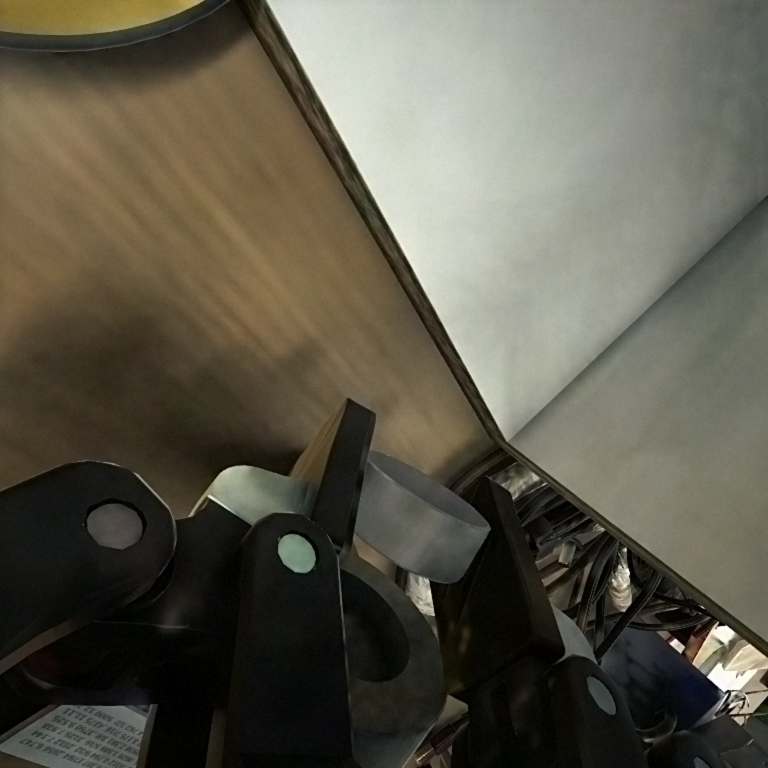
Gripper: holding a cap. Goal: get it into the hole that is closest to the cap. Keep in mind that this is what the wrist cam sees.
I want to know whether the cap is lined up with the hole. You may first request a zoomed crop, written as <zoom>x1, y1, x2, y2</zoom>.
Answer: <zoom>210, 450, 520, 760</zoom>
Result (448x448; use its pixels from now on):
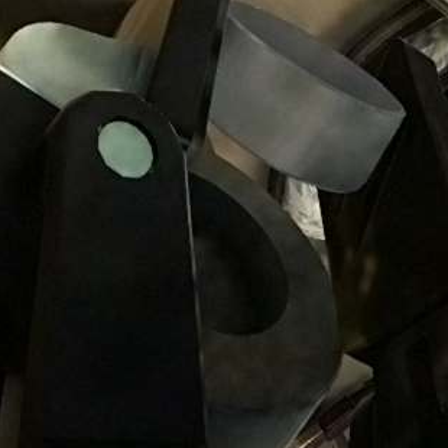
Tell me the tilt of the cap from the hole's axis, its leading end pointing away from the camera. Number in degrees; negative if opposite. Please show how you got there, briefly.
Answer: If it were straight, the cap would be seen about 67° from end-on
It's seen about 74° from end-on
Its rear end leans 74 - 67 = 7° away from the camera, so its leading end points towards the camera
=> -7
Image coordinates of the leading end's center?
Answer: (268, 128)
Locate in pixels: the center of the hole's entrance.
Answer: (197, 238)
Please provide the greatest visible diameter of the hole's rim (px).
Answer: 220
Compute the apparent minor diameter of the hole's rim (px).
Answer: 127
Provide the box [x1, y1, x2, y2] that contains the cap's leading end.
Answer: [176, 69, 360, 198]
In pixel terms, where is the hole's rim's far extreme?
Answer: (226, 193)
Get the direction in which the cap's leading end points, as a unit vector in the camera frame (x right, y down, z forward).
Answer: [-0.50, 0.87, 0.03]
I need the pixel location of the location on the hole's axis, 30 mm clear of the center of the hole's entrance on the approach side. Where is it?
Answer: (313, 58)
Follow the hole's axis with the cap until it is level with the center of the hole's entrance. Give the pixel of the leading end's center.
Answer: (197, 237)
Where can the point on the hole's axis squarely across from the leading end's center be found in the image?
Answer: (268, 129)
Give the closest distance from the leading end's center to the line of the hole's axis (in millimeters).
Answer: 0.3
